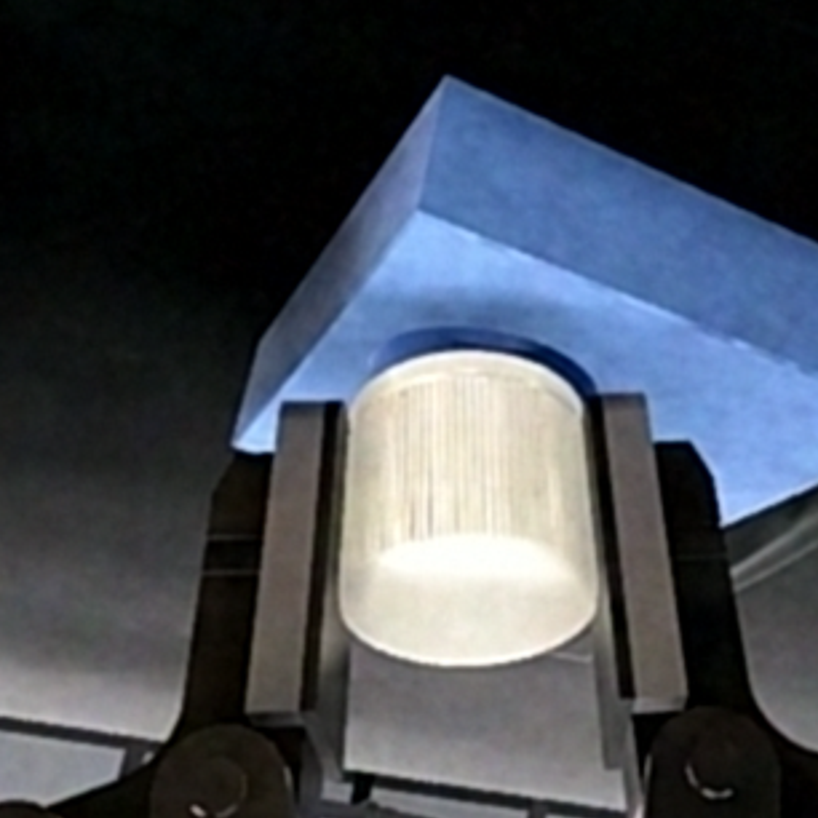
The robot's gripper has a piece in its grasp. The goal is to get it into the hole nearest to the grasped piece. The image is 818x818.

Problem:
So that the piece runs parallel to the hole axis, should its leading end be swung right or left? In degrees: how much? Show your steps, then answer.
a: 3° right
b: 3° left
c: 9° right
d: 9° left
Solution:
Leading end at (467, 426)
20 mm back along its center line: (469, 569)
If it were straight, that would be at (440, 581)
The difference has a component of 27.0 px right
At about 8.8 px/mm, that's 27.0 / 8.8 = 3.1 mm
Its tail end leans asin(3.1 / 20) = 9° that way, so its leading end points left
Answer: c
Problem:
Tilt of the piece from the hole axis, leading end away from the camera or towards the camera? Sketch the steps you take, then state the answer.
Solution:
If it were straight, the piece would be seen about 65° from end-on
It's seen about 53° from end-on
Its tail end leans 65 - 53 = 12° towards the camera, so its leading end points away from the camera
Answer: Away
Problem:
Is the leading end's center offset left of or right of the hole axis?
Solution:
Left
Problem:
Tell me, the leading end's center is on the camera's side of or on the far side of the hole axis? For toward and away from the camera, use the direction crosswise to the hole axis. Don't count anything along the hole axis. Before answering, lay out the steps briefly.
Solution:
Leading end at (467, 426), hole at (483, 386)
Gap along the axis ≈ 13.1 mm
Pushed straight in, it lands at (483, 334)
Its miss has a component of 51.0 px towards the camera
Scale that way ≈ 3.5 px/mm
Offset = 51.0 / 3.5 = 14.6 mm
Answer: Camera's side
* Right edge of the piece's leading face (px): (583, 431)
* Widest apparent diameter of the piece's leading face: 237 px
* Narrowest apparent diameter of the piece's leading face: 141 px
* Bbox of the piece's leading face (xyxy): [347, 350, 584, 491]
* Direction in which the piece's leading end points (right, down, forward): [-0.06, -0.78, 0.63]
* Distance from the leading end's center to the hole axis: 14.6 mm
